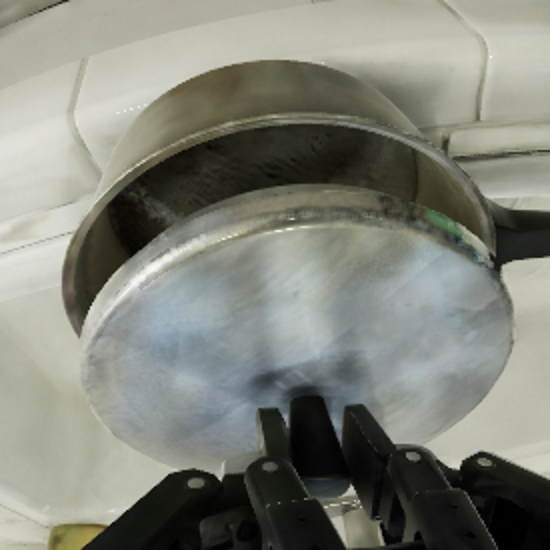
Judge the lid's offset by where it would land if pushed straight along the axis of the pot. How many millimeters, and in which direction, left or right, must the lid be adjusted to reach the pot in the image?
2 mm, left
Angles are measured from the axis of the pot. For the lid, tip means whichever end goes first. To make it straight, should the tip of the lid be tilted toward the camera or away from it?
The tip should be tilted 5° toward the camera.
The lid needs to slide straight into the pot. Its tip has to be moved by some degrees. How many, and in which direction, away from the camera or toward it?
5 degrees, toward the camera.
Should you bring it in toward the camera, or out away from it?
In toward the camera
